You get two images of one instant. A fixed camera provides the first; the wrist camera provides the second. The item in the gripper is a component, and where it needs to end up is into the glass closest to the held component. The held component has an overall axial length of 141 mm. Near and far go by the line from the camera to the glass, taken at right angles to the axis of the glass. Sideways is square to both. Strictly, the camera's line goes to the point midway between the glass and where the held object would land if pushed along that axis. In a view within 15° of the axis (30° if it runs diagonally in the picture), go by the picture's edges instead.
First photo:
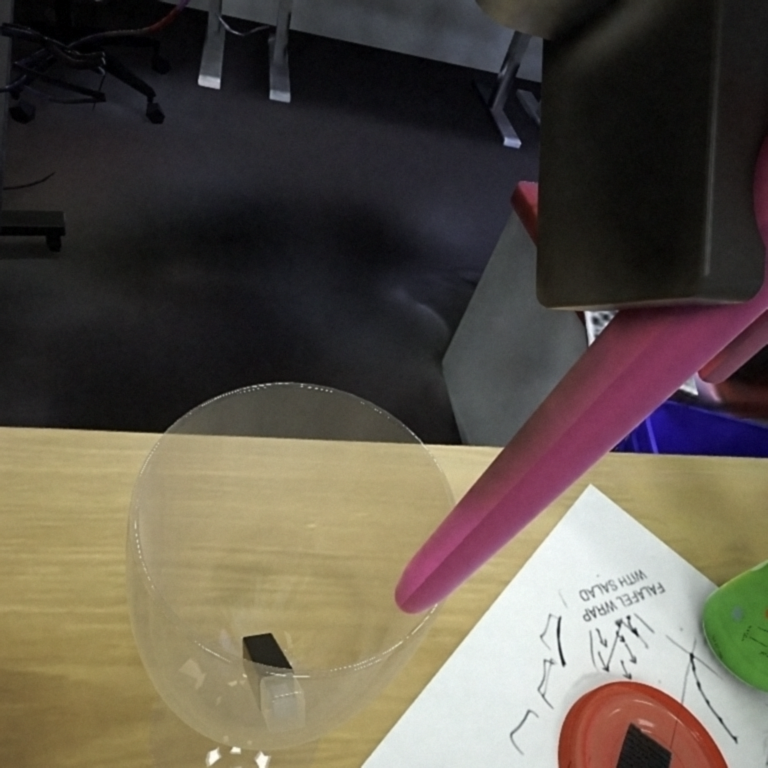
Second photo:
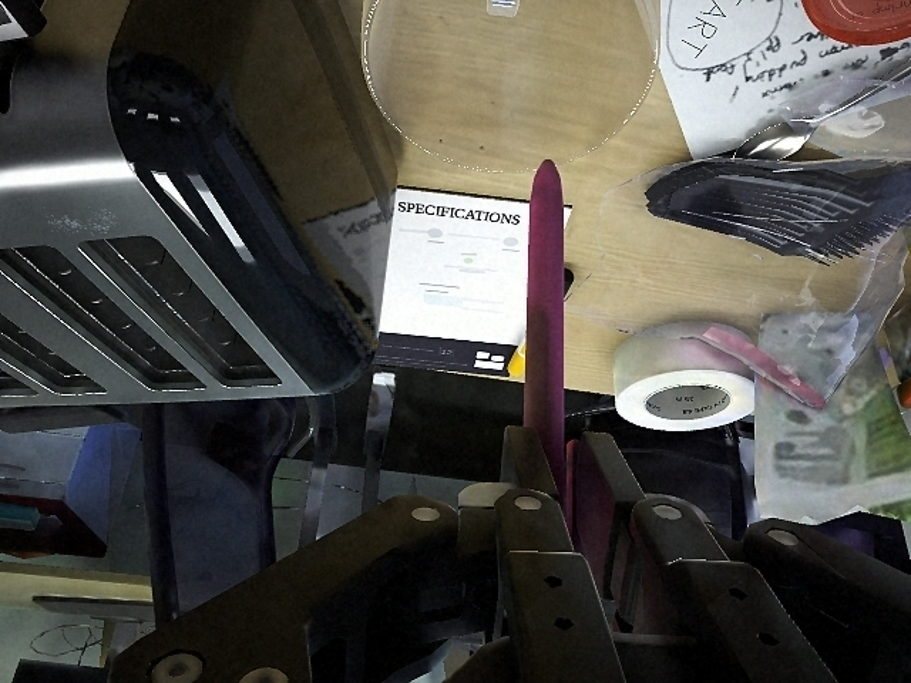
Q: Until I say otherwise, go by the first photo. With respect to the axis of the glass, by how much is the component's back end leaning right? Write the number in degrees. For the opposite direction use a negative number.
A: 3
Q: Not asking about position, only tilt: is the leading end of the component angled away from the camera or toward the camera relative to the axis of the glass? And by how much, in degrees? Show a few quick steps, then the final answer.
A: Leading end at (403, 606)
50 mm back along its center line: (500, 505)
If it were straight, that would be at (491, 479)
The difference has a component of 18.5 px toward the camera
At about 5.03 px/mm, that's 18.5 / 5.03 = 3.7 mm
Its back end leans asin(3.7 / 50) = 4° that way, so its leading end points away from the camera
Final answer: away, 4°
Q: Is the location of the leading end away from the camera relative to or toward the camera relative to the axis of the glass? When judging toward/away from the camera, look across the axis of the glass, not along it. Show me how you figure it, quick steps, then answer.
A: The first photo: leading end at (403, 606), glass at (306, 504)
The second photo: leading end at (548, 160), glass at (508, 70)
Let g be the gap along the axis, d the offset away from the first photo's camera, and s the offset to the right in the first photo
s ≈ 29.5 mm
In the first photo it looks -14.6 mm out along the axis: 0.53 g + 0.83 d - 0.16 s = -14.6
In the second photo it looks 25.1 mm out along the axis: 0.62 g - 0.58 d + 0.53 s = 25.1
Solving: g = 2.6 mm, d = -13.6 mm
Final answer: toward
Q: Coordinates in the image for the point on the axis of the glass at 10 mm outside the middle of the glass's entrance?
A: (313, 481)
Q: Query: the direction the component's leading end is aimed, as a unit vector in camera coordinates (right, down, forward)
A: [-0.27, 0.59, 0.76]
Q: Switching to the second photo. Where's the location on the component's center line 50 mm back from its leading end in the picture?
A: (546, 308)
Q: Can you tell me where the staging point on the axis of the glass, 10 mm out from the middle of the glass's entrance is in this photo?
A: (507, 96)
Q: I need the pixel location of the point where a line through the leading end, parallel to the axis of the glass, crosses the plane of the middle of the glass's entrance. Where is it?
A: (547, 153)
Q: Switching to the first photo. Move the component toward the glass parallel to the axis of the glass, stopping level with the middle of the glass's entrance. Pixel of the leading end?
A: (399, 611)
